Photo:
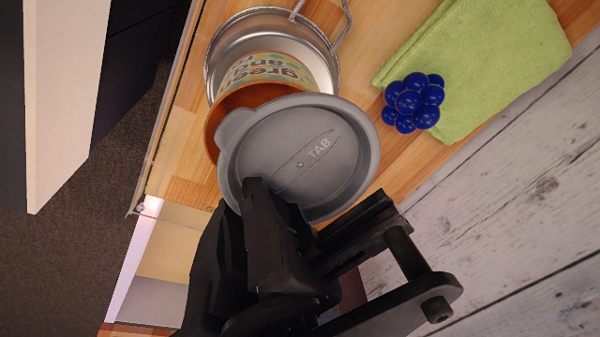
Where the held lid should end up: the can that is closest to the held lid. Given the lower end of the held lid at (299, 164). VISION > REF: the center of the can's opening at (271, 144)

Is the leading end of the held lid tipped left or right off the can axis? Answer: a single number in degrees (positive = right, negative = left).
-7

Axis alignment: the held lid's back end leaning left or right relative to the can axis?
right

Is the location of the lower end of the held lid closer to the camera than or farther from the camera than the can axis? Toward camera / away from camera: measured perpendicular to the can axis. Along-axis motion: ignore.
closer

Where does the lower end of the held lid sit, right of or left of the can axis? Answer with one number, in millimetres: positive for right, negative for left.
12.1

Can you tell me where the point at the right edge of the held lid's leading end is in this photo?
(360, 155)

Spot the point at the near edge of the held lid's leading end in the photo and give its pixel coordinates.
(297, 103)

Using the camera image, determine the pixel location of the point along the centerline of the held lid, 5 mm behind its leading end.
(302, 171)

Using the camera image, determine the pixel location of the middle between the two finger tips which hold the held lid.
(253, 203)

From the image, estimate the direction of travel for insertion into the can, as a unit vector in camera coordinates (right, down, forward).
[-0.09, -0.62, 0.78]

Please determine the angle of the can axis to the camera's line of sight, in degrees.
33

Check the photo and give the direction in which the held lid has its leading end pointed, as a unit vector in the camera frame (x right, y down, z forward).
[-0.22, -0.59, 0.78]

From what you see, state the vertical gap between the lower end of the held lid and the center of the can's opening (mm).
21.4

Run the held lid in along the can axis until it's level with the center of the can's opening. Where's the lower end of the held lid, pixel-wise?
(295, 137)

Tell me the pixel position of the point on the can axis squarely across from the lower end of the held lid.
(271, 172)

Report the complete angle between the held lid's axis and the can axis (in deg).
7
